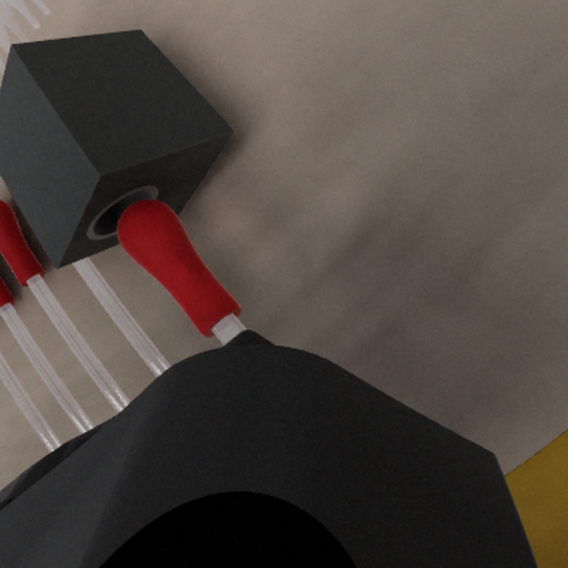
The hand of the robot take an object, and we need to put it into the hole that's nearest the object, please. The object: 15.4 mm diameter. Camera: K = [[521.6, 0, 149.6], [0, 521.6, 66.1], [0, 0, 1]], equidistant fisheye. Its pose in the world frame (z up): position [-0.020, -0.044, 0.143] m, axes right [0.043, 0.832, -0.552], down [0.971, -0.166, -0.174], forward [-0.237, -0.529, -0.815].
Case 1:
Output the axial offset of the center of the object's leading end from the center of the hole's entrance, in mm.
1.4
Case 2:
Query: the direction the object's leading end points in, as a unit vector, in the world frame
[-0.69, -0.71, -0.14]
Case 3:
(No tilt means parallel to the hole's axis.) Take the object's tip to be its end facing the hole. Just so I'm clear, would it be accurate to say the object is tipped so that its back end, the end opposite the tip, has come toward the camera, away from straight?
Yes
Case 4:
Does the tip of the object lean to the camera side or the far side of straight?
It leans to the far side, by 10°.
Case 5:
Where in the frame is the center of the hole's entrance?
(123,213)
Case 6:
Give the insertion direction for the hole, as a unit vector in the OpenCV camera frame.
[-0.57, -0.64, 0.52]
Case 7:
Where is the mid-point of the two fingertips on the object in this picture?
(257,357)
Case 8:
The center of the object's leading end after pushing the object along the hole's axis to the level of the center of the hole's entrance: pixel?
(129,204)
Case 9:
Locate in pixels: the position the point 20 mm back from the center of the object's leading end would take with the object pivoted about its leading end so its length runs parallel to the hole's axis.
(179,271)
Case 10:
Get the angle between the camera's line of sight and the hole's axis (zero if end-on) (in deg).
70
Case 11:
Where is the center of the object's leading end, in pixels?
(132,209)
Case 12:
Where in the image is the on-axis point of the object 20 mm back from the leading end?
(177,266)
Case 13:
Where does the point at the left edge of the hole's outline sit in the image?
(94,234)
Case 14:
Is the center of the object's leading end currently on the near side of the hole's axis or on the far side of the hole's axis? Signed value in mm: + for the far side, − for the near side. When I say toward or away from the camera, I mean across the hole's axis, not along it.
-2.8
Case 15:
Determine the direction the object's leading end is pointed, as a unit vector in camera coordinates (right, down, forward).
[-0.54, -0.52, 0.66]
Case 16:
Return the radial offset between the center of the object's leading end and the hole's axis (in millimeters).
3.8
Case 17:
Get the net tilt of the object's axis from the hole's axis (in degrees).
10
